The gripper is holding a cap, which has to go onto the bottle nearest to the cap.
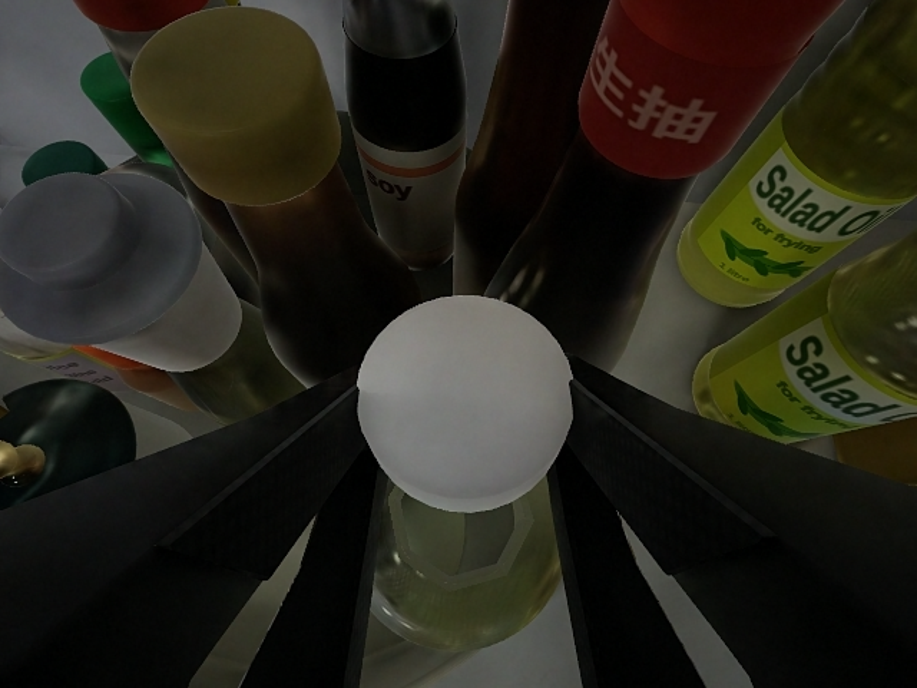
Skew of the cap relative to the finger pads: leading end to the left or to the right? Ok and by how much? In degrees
Left, 1°
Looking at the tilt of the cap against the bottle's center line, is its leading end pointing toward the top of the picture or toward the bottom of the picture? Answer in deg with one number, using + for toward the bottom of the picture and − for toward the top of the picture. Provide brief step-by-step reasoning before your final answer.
Leading end at (465, 412)
10 mm back along its center line: (465, 385)
If it were straight, that would be at (467, 396)
The difference has a component of 11.6 px toward the top of the picture
At about 6.81 px/mm, that's 11.6 / 6.81 = 1.7 mm
Its back end leans asin(1.7 / 10) = 10° that way, so its leading end points toward the bottom of the picture
So: 10
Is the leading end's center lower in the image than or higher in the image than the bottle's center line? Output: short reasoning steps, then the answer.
Leading end at (465, 412), bottle at (460, 509)
Gap along the axis ≈ 13.0 mm
Pushed straight on, it lands at (463, 428)
Its miss has a component of 80.6 px toward the top of the picture
Scale that way ≈ 5.64 px/mm
Offset = 80.6 / 5.64 = 14.3 mm
So: Higher
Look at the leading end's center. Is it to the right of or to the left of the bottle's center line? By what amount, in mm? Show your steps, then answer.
Leading end at (465, 412), bottle at (460, 509)
Gap along the axis ≈ 13.0 mm
Pushed straight on, it lands at (463, 428)
Its miss has a component of 3.0 px to the right
Scale that way ≈ 5.47 px/mm
Offset = 3.0 / 5.47 = 0.5 mm
So: Right, 0.5 mm
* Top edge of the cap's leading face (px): (465, 331)
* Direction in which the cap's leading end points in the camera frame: [0.02, 0.52, 0.85]
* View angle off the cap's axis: 23°
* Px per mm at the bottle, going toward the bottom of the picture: 6.0
